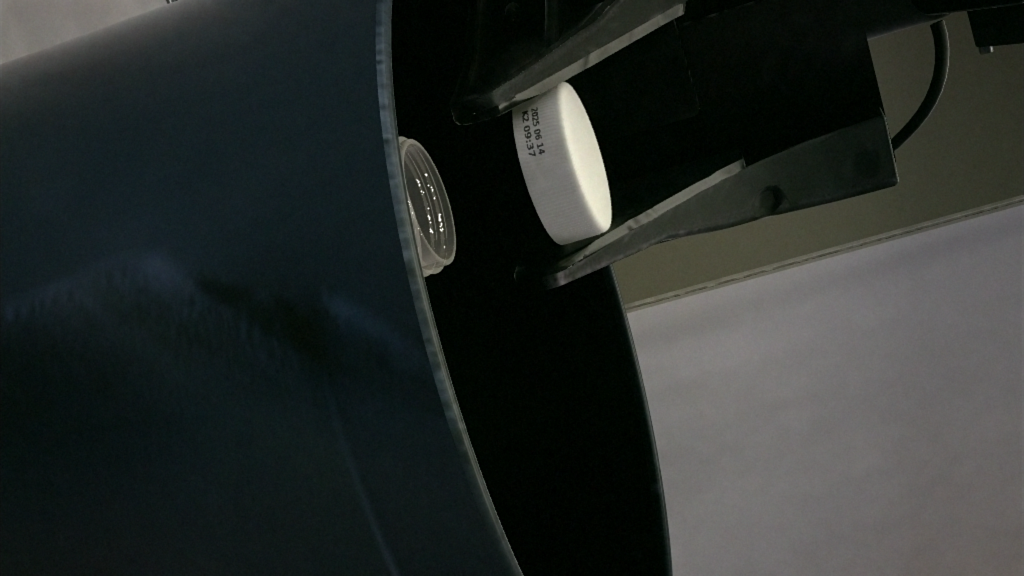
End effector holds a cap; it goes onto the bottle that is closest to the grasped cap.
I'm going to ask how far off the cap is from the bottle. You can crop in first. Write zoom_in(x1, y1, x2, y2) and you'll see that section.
zoom_in(330, 30, 640, 340)
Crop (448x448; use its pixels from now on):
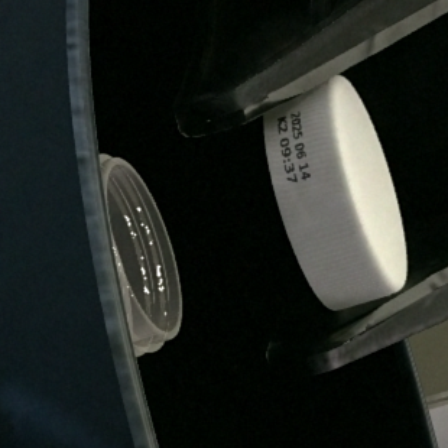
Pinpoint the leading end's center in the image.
(305, 202)
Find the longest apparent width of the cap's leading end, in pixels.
227 px
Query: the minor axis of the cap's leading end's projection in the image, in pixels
51 px
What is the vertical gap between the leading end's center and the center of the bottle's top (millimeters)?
32 mm
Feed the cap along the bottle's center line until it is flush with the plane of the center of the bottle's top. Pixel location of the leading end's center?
(138, 254)
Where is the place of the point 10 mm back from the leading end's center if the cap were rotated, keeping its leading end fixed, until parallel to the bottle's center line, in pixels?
(358, 185)
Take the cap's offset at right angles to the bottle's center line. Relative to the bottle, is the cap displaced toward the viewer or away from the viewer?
Toward the viewer
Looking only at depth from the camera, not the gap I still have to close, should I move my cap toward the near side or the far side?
Toward the far side.
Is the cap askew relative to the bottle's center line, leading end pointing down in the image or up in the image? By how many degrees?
up, 1 degree
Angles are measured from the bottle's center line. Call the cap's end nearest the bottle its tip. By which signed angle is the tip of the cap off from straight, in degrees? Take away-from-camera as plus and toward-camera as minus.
+2°
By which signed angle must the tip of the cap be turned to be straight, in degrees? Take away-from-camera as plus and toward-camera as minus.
-2°
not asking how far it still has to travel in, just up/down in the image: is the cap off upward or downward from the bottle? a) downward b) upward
a
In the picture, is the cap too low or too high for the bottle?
It's too low in the picture.
